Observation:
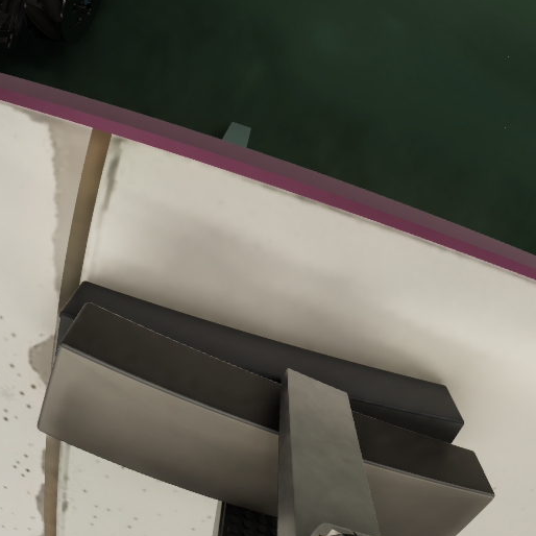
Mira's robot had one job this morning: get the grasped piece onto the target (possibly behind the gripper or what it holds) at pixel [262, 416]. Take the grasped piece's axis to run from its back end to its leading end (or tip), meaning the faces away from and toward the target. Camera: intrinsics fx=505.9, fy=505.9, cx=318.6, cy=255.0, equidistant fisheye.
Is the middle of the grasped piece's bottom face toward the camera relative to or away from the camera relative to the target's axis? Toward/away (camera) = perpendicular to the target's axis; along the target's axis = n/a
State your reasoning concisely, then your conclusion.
Leading end at (280, 428), target at (262, 416)
Gap along the axis ≈ 4.8 mm
Pushed straight on, it lands at (280, 419)
Its miss has a component of 3.3 px away from the camera
Scale that way ≈ 2.14 px/mm
Offset = 3.3 / 2.14 = 1.5 mm
Answer: away
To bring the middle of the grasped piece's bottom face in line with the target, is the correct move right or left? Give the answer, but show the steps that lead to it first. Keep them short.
Leading end at (280, 428), target at (262, 416)
Gap along the axis ≈ 4.8 mm
Pushed straight on, it lands at (280, 419)
Its miss has a component of 17.8 px right
Scale that way ≈ 2.85 px/mm
Offset = 17.8 / 2.85 = 6.2 mm
Answer: left
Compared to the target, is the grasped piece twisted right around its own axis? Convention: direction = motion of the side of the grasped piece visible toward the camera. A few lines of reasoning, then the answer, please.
Across its leading end, its midline runs from (71, 343) to (448, 480)
Matched to the target, that would run from (66, 366) to (462, 463)
So it's rolled about 8° right
Answer: yes
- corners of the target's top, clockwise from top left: (58, 310), (467, 422), (425, 484), (48, 391)
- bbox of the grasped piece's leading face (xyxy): [59, 298, 475, 507]
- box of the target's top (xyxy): [48, 310, 467, 484]
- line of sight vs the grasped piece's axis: 42°
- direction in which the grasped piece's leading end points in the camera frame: [-0.10, -0.38, 0.92]
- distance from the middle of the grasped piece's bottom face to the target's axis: 6.4 mm
